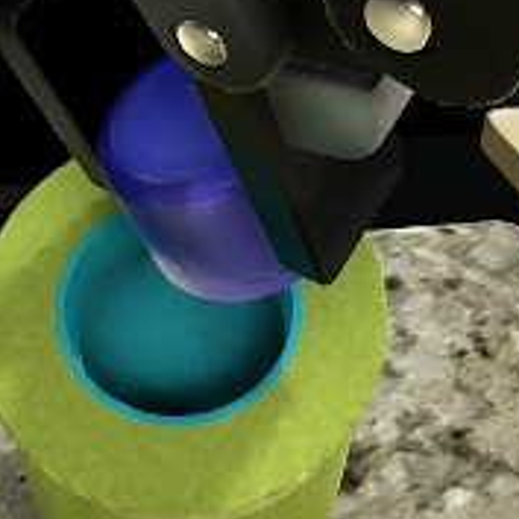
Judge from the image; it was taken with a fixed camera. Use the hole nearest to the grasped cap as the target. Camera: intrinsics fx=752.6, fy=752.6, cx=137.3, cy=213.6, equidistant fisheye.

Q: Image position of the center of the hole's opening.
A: (178, 303)
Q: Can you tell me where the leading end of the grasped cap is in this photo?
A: (247, 213)
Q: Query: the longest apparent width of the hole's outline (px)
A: 229
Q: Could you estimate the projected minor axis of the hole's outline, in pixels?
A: 212
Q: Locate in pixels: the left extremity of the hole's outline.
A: (64, 304)
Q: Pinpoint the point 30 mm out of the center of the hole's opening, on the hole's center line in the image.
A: (165, 210)
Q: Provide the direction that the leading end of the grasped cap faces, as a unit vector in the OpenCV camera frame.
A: [0.38, 0.59, 0.71]
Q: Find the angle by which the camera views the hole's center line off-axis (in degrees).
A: 21
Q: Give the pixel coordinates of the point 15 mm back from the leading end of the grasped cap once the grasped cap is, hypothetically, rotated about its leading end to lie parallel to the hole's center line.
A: (250, 159)
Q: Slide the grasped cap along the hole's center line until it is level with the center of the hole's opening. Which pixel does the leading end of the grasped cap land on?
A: (245, 236)
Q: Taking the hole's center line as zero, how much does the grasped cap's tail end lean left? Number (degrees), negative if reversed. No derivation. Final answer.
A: 17
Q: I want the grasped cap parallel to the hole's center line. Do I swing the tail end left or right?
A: Right
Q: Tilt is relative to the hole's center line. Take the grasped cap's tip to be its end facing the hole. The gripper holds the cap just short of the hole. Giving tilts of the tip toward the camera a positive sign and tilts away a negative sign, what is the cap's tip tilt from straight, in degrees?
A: +11°
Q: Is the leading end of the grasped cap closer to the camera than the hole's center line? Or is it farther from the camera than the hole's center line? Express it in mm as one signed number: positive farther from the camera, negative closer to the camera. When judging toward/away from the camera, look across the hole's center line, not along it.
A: 11.1
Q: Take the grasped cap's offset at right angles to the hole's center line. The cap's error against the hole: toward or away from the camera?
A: Away
